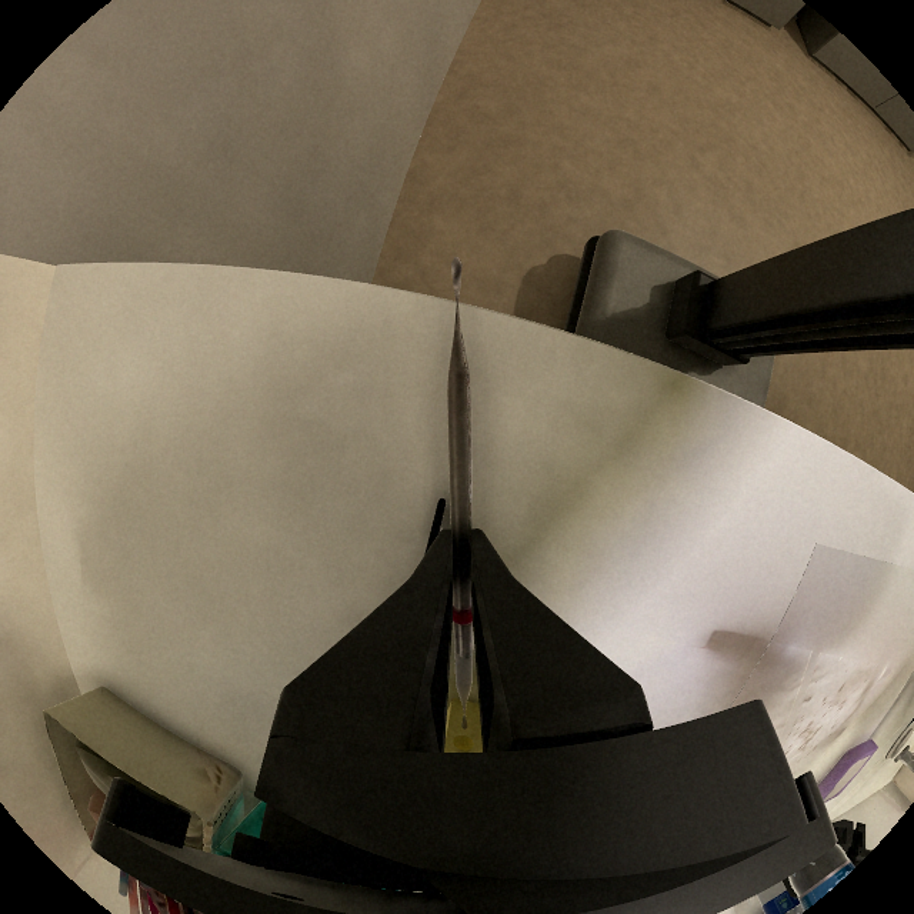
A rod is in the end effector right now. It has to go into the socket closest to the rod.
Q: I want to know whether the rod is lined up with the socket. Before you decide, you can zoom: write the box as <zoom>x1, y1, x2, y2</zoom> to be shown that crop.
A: <zoom>400, 630, 550, 780</zoom>
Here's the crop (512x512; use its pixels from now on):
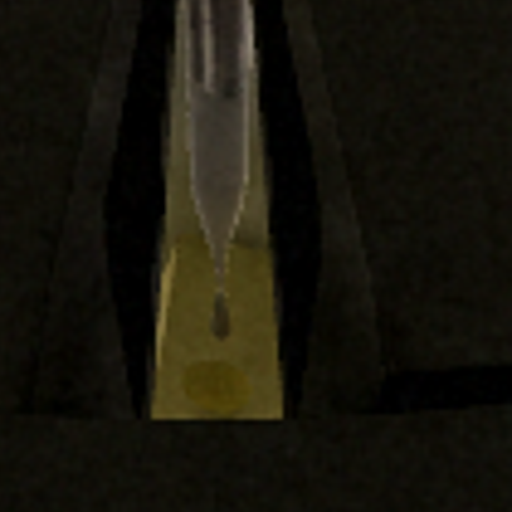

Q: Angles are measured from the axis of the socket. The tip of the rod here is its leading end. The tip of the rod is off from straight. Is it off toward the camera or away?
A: away

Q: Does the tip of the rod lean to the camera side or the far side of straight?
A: It leans to the far side, by 12°.

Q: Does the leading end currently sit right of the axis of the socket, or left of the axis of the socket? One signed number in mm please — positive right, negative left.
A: -1.9

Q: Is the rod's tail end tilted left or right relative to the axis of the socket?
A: left

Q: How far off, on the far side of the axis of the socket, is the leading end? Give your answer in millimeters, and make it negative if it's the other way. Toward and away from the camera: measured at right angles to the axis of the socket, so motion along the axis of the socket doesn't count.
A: 5.8

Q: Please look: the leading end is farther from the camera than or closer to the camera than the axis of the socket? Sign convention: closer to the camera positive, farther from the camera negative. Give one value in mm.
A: -5.8

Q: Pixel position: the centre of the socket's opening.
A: (216, 385)

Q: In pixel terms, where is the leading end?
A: (221, 338)

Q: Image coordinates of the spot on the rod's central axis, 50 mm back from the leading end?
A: (217, 84)

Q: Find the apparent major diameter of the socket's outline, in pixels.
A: 72 px

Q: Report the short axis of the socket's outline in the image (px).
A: 50 px

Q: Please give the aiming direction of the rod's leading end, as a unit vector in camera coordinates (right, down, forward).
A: [0.02, 0.96, 0.29]

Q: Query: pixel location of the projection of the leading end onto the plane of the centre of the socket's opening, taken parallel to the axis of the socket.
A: (215, 351)

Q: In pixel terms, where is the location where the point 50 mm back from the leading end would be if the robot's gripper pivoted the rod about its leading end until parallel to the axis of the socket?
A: (334, 55)
